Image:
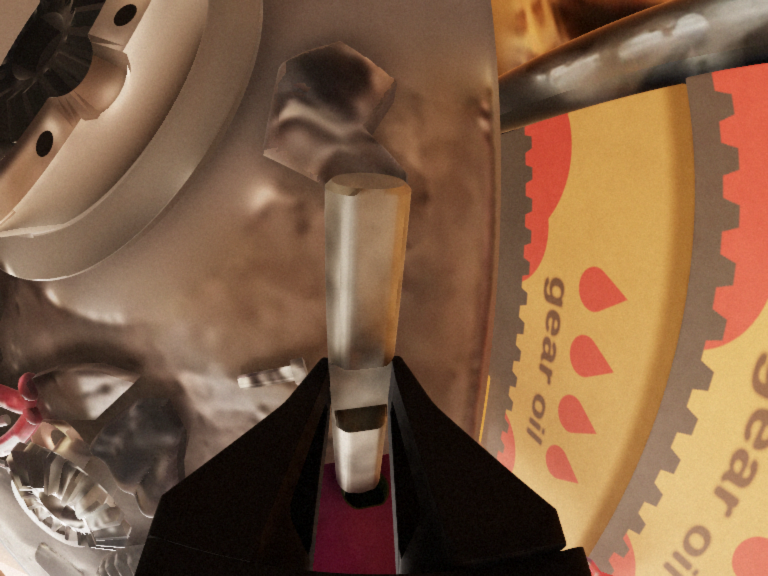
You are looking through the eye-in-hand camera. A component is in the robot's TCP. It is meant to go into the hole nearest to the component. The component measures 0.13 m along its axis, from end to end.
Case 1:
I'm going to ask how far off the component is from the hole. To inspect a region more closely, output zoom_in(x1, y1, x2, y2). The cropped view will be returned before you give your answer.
zoom_in(270, 350, 450, 530)
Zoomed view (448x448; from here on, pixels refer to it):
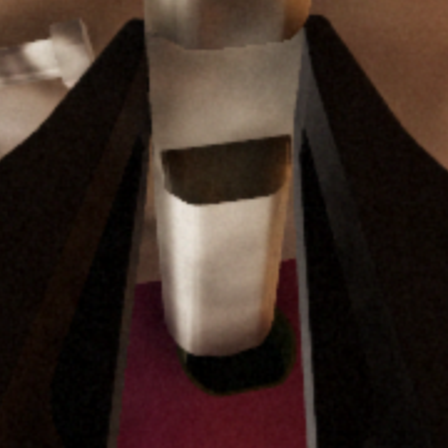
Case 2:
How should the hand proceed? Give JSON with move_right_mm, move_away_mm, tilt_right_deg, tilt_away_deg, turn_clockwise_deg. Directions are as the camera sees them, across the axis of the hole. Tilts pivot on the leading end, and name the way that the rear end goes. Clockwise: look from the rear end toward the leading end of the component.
{"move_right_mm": 3.8, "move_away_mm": -4.7, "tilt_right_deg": 1, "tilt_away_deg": -11, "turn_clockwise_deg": 0}
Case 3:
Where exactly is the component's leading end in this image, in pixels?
(218,316)
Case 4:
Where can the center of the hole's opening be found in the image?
(237,346)
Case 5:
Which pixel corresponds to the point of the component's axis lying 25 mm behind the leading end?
(219,247)
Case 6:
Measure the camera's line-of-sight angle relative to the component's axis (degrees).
28
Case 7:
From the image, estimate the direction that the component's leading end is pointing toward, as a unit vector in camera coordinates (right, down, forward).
[-0.07, 0.86, 0.51]
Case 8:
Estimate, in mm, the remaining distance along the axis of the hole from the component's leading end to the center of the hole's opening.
Hard to tell when looking along the axis: roughly 0 to 18 mm. A side view would help.
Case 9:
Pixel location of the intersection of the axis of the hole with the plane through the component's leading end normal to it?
(237,341)
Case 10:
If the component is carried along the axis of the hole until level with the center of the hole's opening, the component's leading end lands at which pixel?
(218,321)
